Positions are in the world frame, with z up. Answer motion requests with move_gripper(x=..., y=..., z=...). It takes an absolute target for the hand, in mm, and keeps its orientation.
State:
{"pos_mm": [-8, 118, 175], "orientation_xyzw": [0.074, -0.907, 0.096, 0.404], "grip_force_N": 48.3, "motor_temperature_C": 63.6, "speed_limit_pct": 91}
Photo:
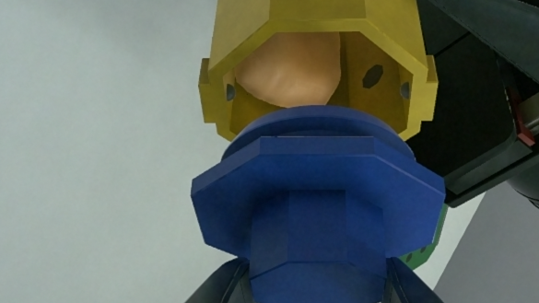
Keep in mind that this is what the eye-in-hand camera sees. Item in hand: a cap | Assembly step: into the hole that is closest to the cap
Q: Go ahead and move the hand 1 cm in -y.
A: move_gripper(x=-8, y=108, z=175)
